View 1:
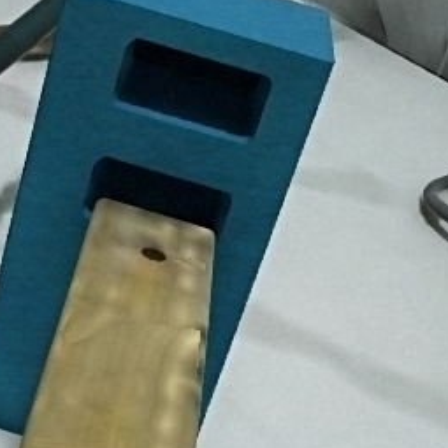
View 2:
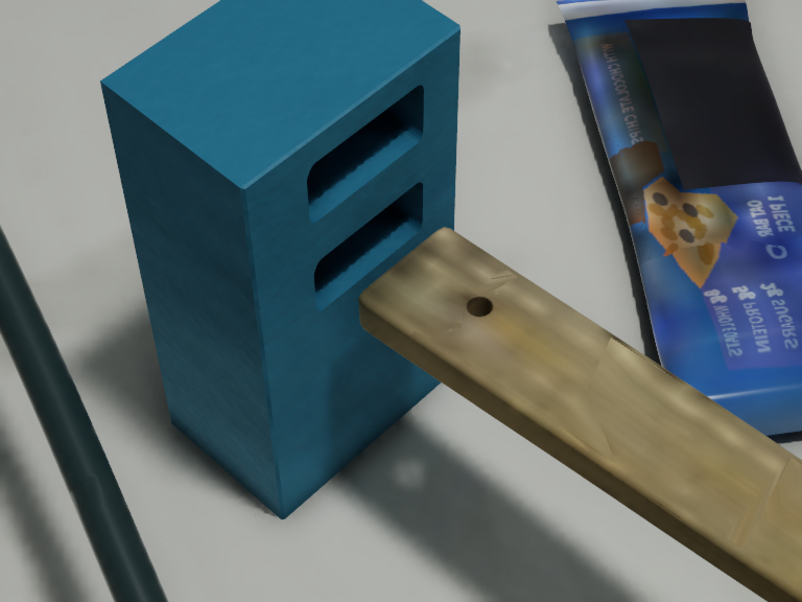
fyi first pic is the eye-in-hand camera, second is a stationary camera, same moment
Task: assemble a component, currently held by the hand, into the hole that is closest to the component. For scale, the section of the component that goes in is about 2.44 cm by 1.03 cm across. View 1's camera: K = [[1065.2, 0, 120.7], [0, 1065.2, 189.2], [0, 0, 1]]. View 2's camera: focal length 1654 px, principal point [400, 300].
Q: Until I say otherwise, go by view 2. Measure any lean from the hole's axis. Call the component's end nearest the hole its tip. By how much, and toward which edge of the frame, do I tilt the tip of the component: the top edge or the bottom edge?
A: 1.6° toward the top edge

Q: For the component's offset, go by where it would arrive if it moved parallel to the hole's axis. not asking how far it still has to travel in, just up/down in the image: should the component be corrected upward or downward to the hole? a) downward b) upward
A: b

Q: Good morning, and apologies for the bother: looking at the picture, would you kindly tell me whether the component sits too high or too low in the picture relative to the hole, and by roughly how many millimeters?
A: Too low, by 1 mm

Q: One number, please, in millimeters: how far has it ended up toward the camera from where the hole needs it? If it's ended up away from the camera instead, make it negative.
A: -2 mm

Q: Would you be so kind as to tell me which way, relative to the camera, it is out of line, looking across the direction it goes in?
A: Away from the camera
